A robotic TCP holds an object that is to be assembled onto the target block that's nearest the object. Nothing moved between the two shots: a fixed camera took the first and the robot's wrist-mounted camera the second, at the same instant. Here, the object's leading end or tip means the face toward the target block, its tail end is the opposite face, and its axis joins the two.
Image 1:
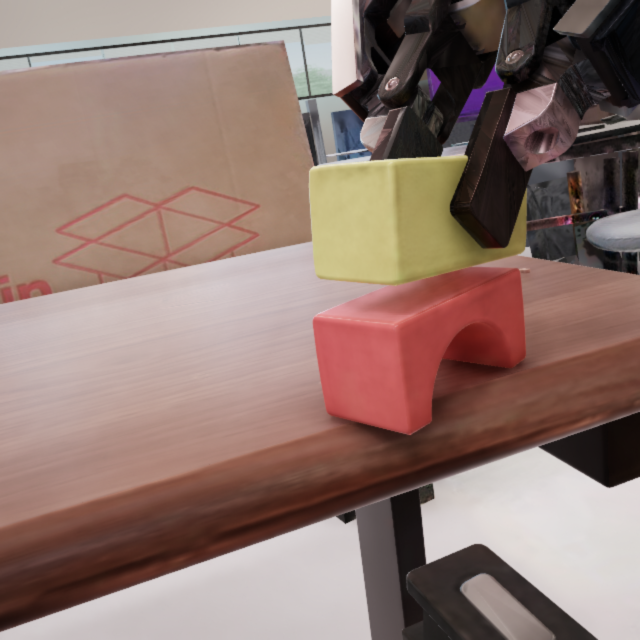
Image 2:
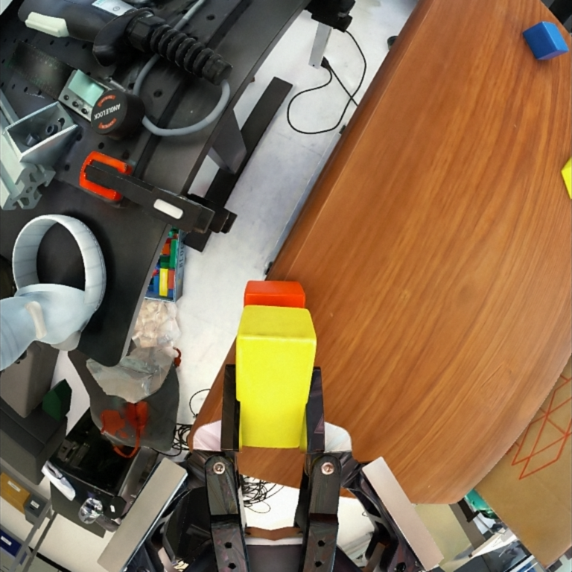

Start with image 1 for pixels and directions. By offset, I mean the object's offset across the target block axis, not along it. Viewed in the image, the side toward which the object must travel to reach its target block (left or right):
Left
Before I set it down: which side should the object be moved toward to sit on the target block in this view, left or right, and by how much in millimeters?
Left, 2 millimeters
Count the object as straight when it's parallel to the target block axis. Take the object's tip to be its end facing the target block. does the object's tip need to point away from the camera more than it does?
yes
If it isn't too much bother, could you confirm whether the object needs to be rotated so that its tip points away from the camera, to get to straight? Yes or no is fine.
Yes
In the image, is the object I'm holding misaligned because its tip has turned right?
No
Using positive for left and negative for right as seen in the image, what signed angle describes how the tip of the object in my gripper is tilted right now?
4°
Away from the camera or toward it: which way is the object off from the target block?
away
